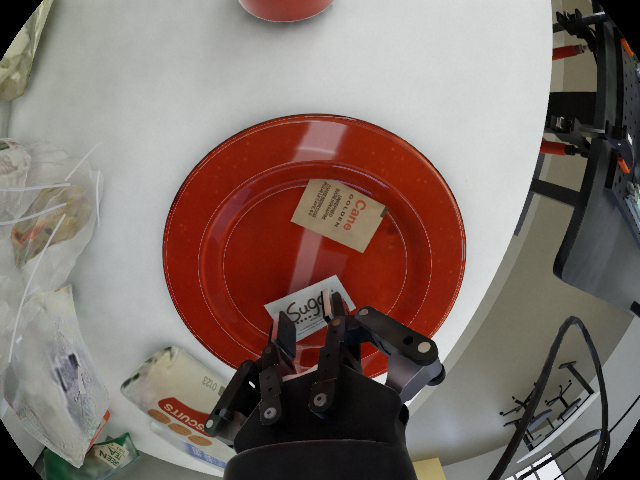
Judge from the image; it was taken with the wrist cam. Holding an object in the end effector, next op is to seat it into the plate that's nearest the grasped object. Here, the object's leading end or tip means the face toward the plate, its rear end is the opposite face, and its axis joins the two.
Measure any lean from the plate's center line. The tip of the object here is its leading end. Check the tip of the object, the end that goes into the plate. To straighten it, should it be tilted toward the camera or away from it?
Toward the camera
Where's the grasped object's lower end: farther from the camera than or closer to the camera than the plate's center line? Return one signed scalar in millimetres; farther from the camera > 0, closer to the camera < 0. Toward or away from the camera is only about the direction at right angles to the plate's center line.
15
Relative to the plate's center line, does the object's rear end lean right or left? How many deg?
4° left
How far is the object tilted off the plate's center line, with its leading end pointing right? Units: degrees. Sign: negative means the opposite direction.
4
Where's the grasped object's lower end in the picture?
(310, 309)
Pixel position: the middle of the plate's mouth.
(309, 290)
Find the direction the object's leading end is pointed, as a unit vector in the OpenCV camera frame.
[0.03, -0.23, 0.97]
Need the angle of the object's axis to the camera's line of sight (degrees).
29
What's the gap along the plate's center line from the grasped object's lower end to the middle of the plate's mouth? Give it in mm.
5 mm
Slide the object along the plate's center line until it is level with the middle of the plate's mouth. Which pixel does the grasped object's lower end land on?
(310, 306)
